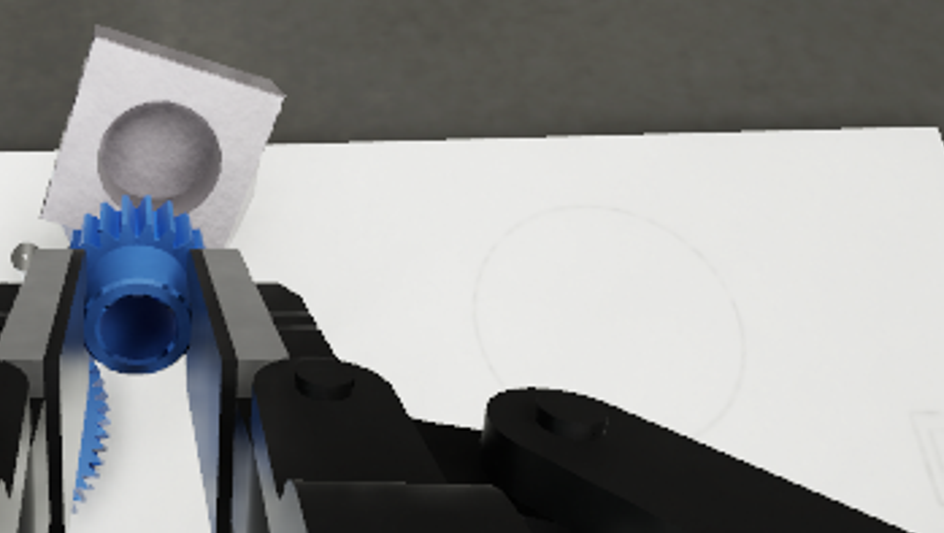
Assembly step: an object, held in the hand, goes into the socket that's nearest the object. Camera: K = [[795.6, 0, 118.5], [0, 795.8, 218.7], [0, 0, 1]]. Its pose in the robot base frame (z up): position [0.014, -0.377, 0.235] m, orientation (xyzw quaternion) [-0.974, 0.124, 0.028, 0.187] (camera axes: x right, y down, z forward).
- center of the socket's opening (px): x=159, y=162
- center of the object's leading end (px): x=136, y=259
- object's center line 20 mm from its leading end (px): x=138, y=328
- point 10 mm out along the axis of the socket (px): x=161, y=178
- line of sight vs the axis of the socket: 17 degrees
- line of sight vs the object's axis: 28 degrees
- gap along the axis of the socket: 28 mm
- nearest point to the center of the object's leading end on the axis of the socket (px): x=167, y=214
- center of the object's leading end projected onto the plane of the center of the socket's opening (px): x=134, y=200

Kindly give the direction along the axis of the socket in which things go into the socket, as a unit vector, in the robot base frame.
[0.09, 0.67, -0.74]

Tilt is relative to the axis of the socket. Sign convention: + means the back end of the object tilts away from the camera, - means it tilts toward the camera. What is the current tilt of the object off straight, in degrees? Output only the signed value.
+4

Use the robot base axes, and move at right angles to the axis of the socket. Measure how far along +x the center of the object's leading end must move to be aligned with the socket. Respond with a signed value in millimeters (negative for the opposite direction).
6

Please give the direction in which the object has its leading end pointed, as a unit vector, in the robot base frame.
[0.11, 0.72, -0.69]

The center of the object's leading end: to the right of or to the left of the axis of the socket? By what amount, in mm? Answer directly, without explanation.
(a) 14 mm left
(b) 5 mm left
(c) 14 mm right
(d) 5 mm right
b

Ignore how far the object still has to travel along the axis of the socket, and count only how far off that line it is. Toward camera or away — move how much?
7 mm toward the camera.

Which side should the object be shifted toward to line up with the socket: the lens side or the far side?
the lens side
